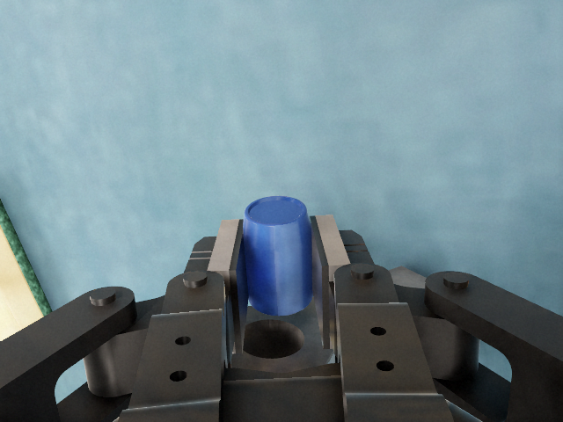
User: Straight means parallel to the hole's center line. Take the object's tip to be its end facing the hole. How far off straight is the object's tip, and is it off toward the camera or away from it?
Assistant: 8°, away from the camera
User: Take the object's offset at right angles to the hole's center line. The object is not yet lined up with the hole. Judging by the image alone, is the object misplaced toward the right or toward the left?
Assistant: Toward the right
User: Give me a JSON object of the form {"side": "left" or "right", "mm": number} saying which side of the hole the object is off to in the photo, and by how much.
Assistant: {"side": "right", "mm": 2}
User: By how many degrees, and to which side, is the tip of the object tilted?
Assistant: 4° to the right
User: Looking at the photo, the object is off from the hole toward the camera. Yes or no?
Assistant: No
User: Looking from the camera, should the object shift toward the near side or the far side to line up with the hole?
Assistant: Near side
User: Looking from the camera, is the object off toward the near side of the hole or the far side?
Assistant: Far side
